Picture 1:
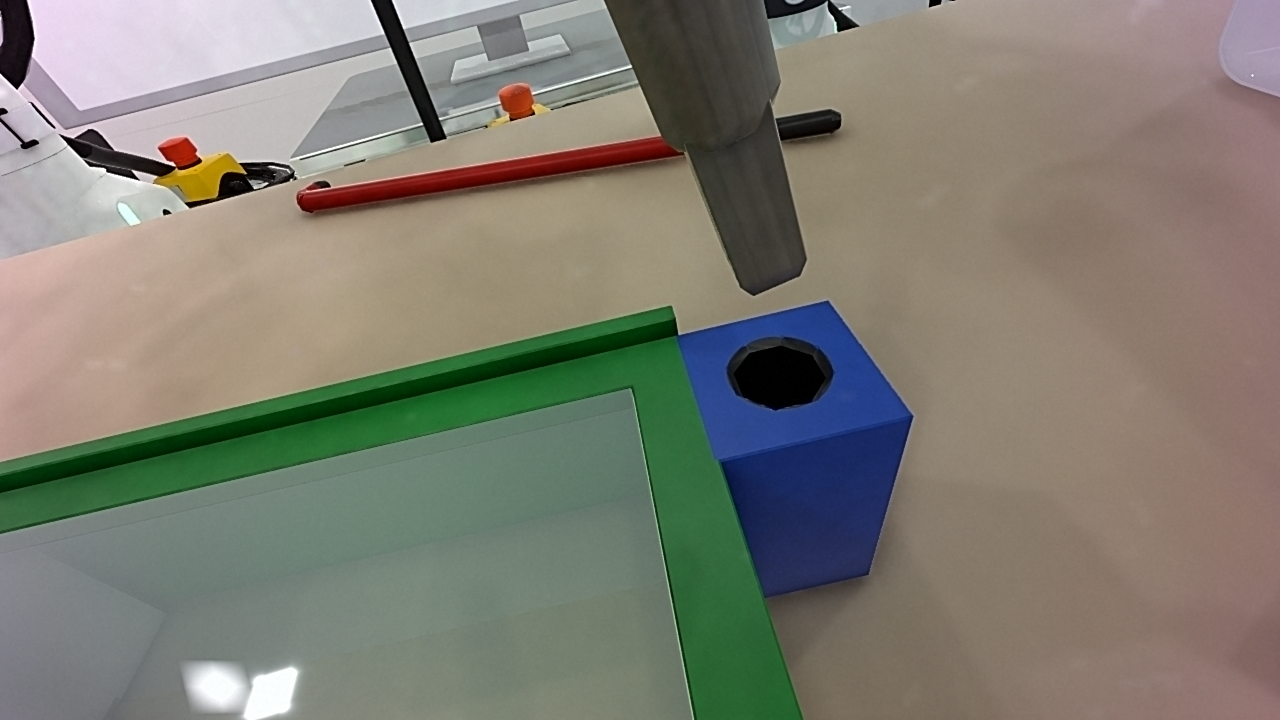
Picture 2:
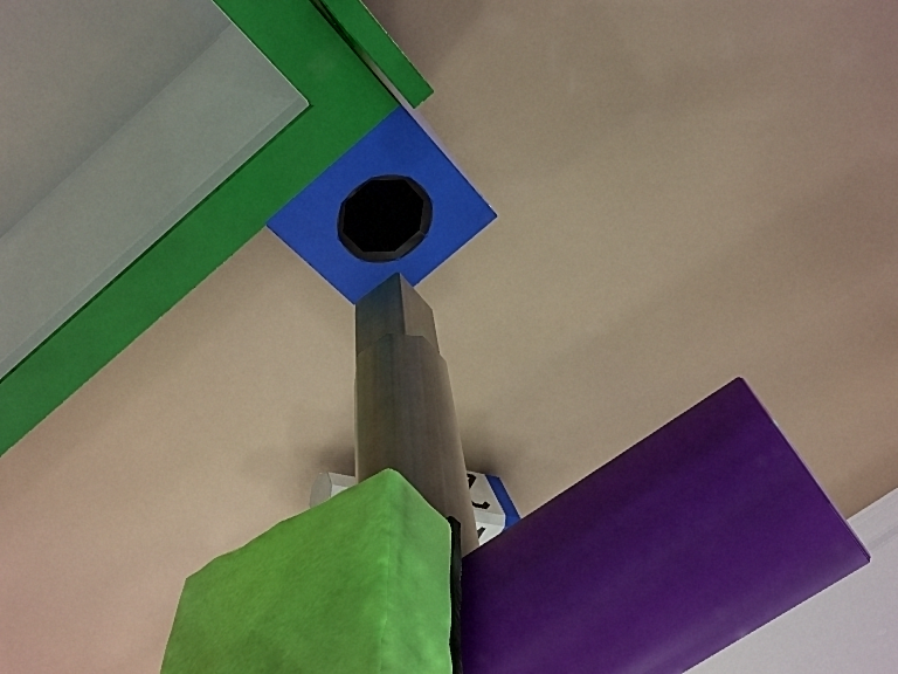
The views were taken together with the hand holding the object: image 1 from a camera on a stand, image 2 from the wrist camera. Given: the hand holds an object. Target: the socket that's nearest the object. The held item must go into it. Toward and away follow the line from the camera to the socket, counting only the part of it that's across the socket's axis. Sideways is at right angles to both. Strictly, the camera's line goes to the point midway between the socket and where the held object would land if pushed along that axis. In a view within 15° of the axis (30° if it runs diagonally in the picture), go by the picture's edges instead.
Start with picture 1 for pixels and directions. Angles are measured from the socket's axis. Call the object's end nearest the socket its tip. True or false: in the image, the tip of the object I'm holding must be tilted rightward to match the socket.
False
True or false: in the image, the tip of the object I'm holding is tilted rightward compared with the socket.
True
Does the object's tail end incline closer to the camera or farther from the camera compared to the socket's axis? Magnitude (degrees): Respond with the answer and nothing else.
10° closer
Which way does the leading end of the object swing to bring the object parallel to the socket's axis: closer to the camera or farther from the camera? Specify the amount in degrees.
10° closer
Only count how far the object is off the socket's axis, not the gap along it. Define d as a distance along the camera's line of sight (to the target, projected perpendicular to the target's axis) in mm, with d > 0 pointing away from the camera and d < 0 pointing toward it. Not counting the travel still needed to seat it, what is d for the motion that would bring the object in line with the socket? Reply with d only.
4.8
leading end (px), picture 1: (768, 271)
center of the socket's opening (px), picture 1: (778, 370)
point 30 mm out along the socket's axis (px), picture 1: (779, 187)
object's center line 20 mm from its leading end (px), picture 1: (720, 122)
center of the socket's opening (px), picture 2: (385, 219)
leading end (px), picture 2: (392, 298)
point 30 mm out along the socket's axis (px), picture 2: (443, 322)
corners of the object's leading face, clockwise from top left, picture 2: (358, 295), (396, 266), (427, 301), (389, 329)
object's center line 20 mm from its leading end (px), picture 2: (399, 366)
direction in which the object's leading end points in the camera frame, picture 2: [-0.09, -0.46, 0.88]
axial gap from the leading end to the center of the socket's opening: 21.7 mm
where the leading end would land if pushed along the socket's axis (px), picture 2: (355, 225)
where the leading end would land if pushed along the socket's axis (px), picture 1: (769, 392)
